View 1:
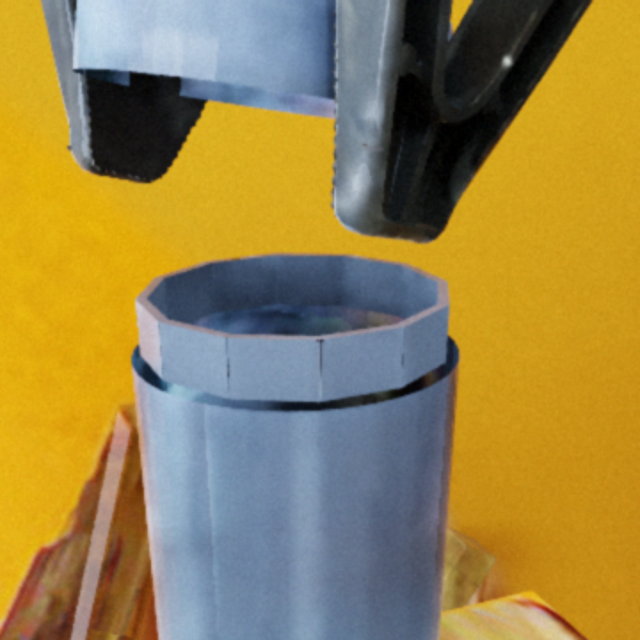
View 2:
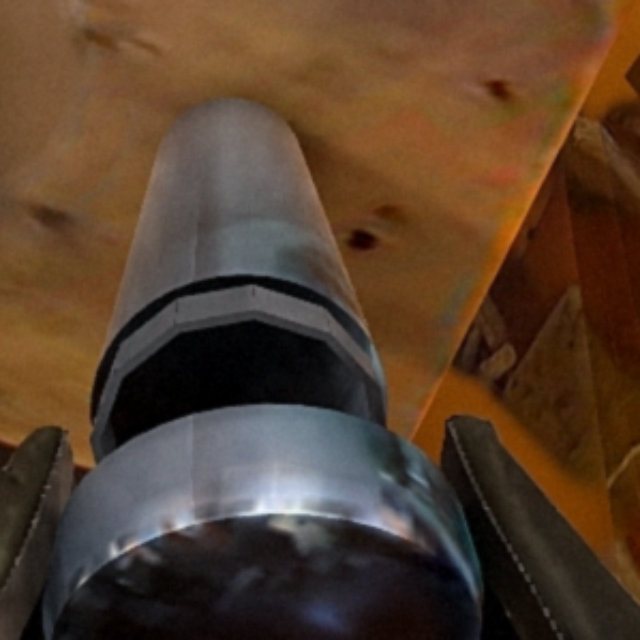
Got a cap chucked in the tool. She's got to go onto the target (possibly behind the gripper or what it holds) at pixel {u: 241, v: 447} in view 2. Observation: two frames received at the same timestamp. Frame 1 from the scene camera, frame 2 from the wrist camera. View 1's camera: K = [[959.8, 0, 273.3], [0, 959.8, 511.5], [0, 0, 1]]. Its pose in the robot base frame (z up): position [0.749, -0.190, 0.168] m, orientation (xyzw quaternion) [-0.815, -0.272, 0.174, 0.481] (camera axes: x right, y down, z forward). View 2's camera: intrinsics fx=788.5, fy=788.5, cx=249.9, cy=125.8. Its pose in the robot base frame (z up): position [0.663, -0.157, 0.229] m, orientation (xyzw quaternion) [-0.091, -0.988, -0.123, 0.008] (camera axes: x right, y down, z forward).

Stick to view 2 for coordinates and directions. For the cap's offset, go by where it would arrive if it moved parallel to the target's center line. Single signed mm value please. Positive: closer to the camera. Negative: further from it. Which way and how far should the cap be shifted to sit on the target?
-3.6
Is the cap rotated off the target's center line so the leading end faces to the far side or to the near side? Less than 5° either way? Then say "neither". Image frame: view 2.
near side
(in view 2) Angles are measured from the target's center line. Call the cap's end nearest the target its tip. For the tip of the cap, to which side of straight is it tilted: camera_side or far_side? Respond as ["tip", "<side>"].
["tip", "camera_side"]
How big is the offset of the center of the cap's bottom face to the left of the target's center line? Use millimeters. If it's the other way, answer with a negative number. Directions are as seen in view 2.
-1.6
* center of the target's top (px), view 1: (293, 290)
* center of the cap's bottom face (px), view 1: (261, 101)
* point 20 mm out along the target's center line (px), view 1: (291, 132)
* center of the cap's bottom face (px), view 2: (260, 554)
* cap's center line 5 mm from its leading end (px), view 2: (263, 599)
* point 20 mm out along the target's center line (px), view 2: (246, 556)
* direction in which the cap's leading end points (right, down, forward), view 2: [-0.04, -0.45, 0.89]
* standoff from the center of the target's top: 23.8 mm
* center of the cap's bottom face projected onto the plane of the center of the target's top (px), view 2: (252, 424)
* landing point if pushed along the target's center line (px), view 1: (266, 293)
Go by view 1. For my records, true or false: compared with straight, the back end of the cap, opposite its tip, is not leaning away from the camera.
False
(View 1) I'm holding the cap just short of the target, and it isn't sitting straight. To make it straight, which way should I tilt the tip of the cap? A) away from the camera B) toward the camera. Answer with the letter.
A
